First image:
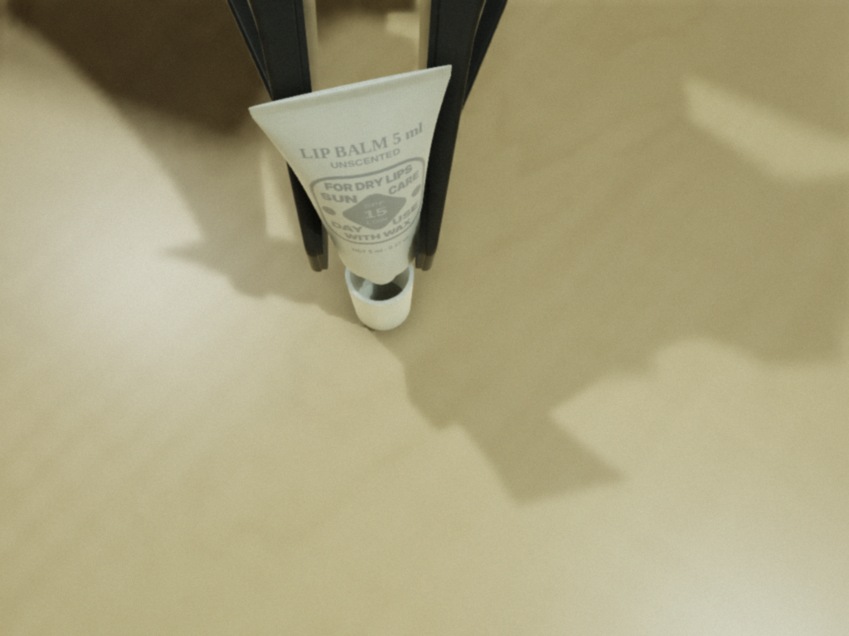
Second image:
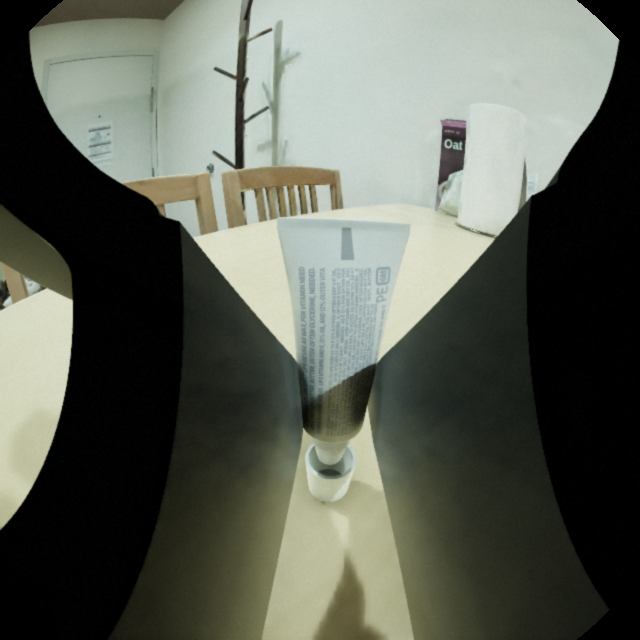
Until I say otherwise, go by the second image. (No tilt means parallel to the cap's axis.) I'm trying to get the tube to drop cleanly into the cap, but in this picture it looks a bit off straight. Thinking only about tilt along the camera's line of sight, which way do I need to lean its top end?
Toward the camera
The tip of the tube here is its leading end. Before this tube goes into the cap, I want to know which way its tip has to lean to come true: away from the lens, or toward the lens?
Away from the lens
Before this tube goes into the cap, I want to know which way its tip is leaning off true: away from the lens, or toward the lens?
Toward the lens
